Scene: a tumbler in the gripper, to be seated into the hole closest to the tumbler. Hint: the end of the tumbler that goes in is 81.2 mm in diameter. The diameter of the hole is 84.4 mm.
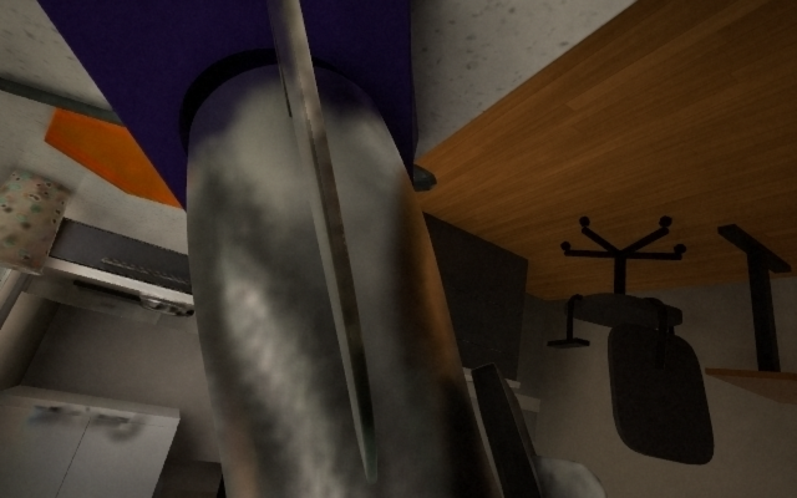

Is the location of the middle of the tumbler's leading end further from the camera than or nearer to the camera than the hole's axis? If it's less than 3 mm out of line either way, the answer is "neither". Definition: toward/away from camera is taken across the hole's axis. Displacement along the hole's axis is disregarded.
Nearer
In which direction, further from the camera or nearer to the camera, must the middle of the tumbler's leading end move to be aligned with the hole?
Further
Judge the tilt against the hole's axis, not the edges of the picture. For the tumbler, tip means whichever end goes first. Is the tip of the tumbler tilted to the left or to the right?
The tip is tilted to the left.
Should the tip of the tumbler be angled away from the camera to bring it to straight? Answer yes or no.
yes
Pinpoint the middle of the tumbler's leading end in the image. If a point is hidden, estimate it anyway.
(293, 144)
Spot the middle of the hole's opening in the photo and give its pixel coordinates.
(285, 145)
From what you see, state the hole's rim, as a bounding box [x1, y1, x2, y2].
[179, 48, 377, 211]
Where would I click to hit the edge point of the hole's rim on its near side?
(278, 48)
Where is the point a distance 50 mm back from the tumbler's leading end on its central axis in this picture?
(314, 240)
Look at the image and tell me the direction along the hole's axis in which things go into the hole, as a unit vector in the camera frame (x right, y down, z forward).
[-0.21, -0.77, 0.60]
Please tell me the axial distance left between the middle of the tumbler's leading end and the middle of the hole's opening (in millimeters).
6.5 mm
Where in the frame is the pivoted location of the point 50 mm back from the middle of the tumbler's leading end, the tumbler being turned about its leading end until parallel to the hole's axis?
(300, 230)
